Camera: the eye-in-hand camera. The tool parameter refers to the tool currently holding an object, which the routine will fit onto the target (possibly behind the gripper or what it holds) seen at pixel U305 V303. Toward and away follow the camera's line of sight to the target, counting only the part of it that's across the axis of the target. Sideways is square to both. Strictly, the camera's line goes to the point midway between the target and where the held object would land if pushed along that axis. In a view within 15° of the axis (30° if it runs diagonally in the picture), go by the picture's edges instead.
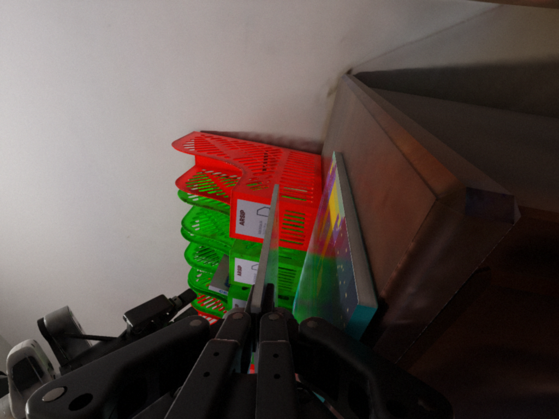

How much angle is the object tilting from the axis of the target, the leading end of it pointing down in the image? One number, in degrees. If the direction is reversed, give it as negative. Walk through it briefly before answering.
Leading end at (273, 311)
10 mm back along its center line: (263, 311)
If it were straight, that would be at (264, 309)
The difference has a component of 1.6 px down in the image
At about 1.06 px/mm, that's 1.6 / 1.06 = 1.5 mm
Its back end leans asin(1.5 / 10) = 9° that way, so its leading end points up in the image
Answer: -9
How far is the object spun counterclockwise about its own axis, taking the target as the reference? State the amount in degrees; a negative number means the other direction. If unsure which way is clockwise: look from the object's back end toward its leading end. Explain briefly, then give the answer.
Across its leading end, its midline runs from (264, 413) to (278, 258)
Matched to the target, that would run from (264, 418) to (278, 254)
So it's rolled about 5° counterclockwise
Answer: 5
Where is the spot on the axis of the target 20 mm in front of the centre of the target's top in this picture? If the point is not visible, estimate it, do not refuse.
(286, 299)
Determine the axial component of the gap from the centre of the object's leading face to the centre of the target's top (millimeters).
31.3 mm
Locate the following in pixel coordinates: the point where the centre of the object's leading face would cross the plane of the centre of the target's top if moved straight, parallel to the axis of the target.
(303, 318)
